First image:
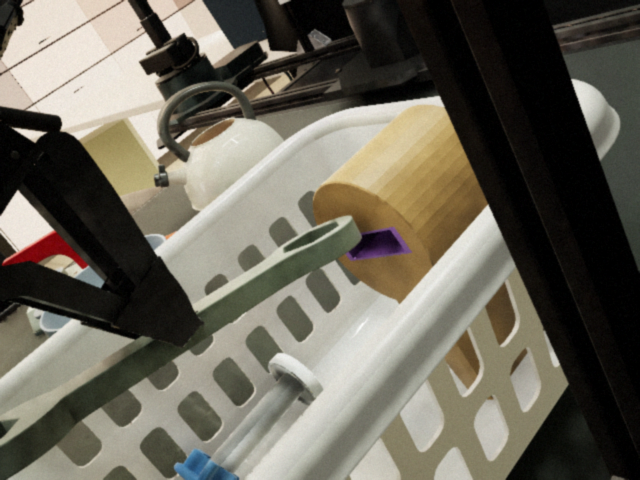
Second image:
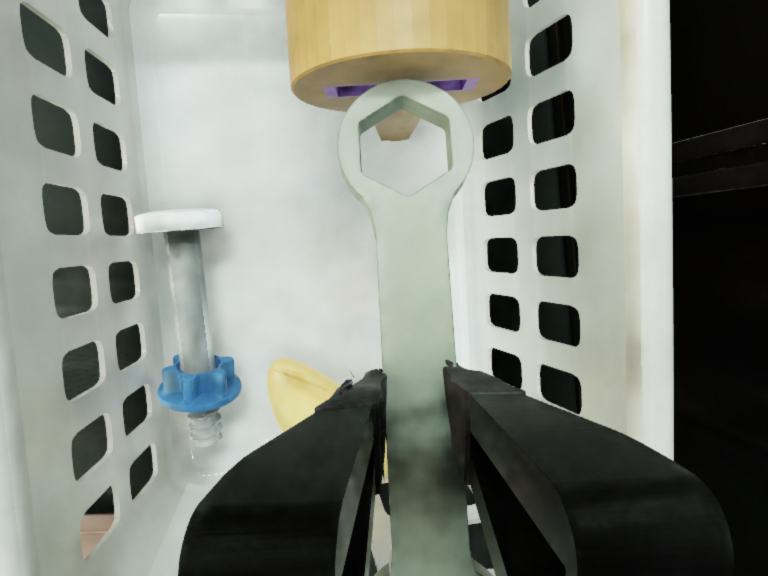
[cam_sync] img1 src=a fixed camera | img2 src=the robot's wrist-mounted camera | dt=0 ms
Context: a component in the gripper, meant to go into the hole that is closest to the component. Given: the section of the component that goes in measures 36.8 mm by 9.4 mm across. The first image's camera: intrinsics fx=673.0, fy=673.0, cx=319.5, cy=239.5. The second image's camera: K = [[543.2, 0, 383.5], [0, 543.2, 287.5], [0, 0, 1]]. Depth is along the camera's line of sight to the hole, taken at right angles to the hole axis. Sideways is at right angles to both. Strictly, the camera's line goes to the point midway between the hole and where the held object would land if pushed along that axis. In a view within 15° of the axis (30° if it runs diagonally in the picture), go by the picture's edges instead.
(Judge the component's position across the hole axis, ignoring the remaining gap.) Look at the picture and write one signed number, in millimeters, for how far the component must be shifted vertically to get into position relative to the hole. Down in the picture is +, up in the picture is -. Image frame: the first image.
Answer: +12.1 mm
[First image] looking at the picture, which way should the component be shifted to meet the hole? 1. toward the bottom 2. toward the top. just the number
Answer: 1
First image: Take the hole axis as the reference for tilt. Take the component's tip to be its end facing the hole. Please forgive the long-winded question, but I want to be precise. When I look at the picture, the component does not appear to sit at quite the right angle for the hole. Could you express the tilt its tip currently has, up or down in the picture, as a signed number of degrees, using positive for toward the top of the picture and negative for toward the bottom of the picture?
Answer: -10°
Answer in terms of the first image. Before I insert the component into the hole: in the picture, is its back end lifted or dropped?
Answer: Lifted
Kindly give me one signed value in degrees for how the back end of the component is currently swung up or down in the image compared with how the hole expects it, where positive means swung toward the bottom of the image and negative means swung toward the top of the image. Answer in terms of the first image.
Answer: -10°
